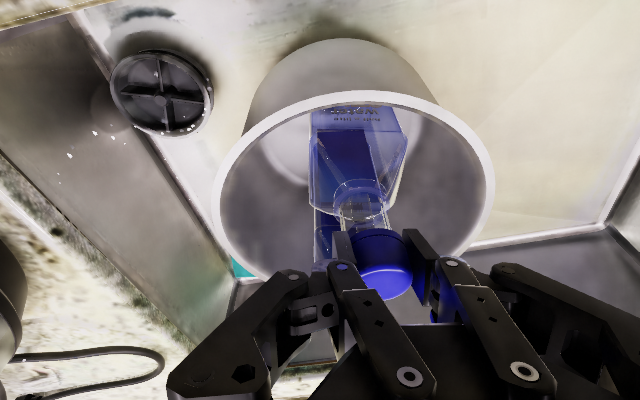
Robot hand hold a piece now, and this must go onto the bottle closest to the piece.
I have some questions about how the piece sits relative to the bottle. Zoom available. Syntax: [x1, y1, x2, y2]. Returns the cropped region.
[330, 200, 430, 300]
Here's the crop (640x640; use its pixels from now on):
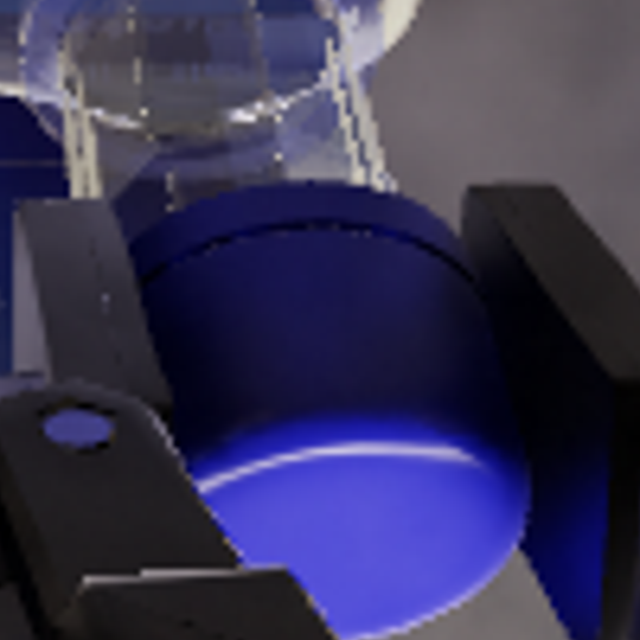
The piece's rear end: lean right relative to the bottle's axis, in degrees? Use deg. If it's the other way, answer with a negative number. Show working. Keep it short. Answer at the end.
Leading end at (281, 312)
20 mm back along its center line: (323, 523)
If it were straight, that would be at (321, 521)
The difference has a component of 1.5 px right
At about 13.62 px/mm, that's 1.5 / 13.62 = 0.1 mm
Its rear end leans asin(0.1 / 20) = 0° that way
Answer: 0
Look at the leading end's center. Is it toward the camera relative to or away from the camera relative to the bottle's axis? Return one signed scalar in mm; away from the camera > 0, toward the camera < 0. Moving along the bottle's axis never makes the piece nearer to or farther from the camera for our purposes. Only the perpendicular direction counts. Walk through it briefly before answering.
Leading end at (281, 312), bottle at (232, 234)
Gap along the axis ≈ 3.5 mm
Pushed straight on, it lands at (274, 279)
Its miss has a component of 50.7 px away from the camera
Scale that way ≈ 8.08 px/mm
Offset = 50.7 / 8.08 = 6.3 mm
Answer: 6.3
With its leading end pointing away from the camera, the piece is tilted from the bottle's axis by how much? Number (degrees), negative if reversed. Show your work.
Leading end at (281, 312)
20 mm back along its center line: (323, 523)
If it were straight, that would be at (321, 521)
The difference has a component of 2.9 px away from the camera
At about 7.75 px/mm, that's 2.9 / 7.75 = 0.4 mm
Its rear end leans asin(0.4 / 20) = 1° that way, so its leading end points toward the camera
Answer: -1
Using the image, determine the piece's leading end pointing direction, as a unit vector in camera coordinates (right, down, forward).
[-0.04, -0.67, 0.74]
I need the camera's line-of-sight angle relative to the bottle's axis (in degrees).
49°
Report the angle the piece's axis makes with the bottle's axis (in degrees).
1°
